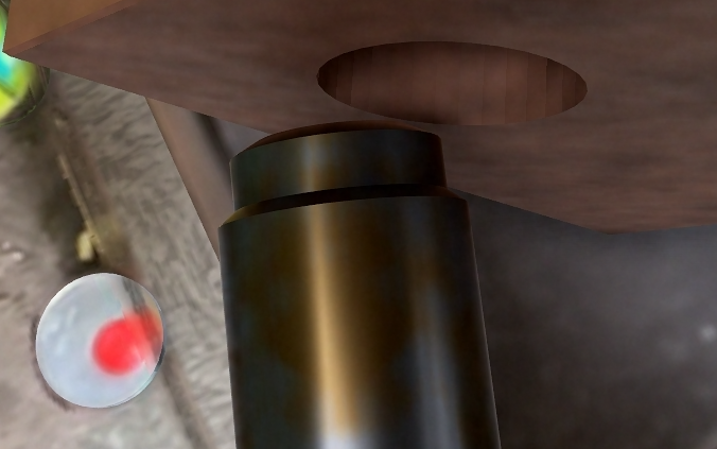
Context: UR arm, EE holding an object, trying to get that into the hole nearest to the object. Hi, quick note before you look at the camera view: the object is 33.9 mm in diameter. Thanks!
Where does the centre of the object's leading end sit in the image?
(333, 138)
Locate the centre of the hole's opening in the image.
(450, 87)
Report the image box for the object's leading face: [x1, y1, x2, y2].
[235, 115, 432, 158]
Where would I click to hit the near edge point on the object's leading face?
(331, 118)
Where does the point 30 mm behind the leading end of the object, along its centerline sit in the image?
(358, 361)
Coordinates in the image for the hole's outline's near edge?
(460, 41)
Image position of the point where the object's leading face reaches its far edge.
(335, 155)
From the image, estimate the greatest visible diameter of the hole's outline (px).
271 px
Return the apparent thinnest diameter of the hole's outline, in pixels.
83 px
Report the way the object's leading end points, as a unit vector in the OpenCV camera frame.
[-0.11, -0.97, 0.21]
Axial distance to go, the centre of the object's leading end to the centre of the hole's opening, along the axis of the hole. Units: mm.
8.4 mm
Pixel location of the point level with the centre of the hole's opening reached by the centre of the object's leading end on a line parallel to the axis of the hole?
(338, 80)
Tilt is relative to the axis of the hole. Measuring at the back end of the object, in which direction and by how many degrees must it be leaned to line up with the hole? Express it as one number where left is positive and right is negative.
+10.5°
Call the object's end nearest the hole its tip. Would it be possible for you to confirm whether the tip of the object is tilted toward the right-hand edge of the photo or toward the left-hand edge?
It is tilted toward the left-hand edge.
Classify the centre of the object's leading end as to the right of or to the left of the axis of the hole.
left
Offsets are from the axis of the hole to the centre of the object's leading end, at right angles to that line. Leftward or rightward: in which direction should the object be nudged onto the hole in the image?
Rightward
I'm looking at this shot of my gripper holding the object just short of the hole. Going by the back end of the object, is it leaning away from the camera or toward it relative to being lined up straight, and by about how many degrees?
Away from the camera, 4.7°
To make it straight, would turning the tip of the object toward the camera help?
No
